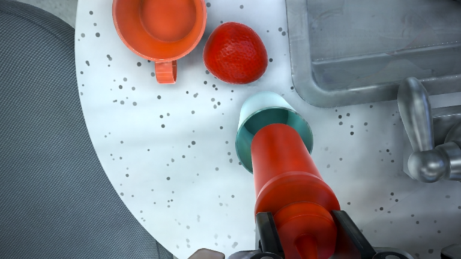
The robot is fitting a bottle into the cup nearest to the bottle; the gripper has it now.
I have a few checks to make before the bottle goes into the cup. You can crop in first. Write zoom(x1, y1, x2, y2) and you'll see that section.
zoom(170, 9, 420, 259)
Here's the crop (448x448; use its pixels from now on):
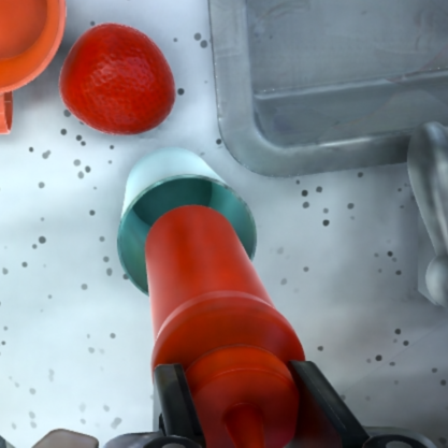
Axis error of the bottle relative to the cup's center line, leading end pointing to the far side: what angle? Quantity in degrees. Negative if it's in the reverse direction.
-5
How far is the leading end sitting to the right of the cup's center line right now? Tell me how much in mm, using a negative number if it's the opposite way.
0.7
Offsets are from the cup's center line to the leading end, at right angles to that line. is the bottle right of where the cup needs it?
yes
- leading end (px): (190, 245)
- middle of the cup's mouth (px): (187, 242)
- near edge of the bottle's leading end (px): (176, 205)
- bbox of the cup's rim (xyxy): [120, 179, 252, 303]
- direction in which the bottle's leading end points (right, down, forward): [-0.02, -0.39, 0.92]
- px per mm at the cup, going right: 2.9
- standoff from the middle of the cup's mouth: 3.6 mm
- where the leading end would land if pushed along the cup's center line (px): (189, 242)
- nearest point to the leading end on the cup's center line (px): (188, 246)
